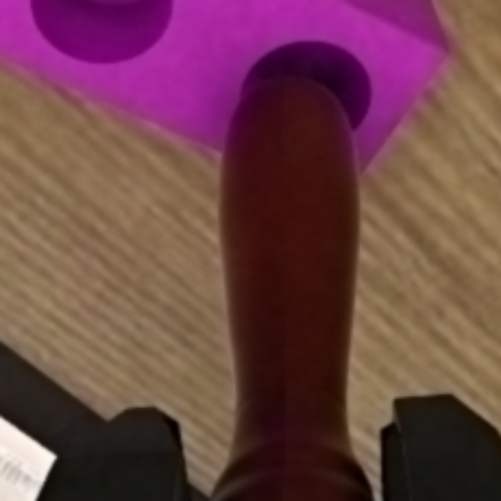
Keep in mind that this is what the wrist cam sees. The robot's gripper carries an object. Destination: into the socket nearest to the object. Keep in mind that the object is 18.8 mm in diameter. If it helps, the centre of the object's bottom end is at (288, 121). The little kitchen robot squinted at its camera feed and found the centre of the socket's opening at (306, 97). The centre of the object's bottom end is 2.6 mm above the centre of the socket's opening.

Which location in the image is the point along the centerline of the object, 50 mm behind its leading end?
(291, 434)
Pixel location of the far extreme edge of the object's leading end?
(293, 167)
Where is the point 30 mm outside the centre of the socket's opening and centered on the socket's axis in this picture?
(324, 246)
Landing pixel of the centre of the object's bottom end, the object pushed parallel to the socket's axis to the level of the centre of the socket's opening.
(287, 110)
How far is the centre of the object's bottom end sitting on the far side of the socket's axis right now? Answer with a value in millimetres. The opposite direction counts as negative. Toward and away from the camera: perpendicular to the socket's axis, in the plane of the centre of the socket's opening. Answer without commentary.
1.8
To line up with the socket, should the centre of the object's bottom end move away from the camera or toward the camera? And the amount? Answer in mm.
toward, 1.8 mm
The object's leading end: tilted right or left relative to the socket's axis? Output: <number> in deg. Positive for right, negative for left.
3.2
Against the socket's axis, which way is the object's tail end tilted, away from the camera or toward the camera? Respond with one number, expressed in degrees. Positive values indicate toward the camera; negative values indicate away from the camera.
-0.3
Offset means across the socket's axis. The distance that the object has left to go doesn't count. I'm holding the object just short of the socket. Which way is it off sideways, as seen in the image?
Left.
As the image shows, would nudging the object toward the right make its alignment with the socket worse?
No
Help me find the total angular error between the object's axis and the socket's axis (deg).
3.2°
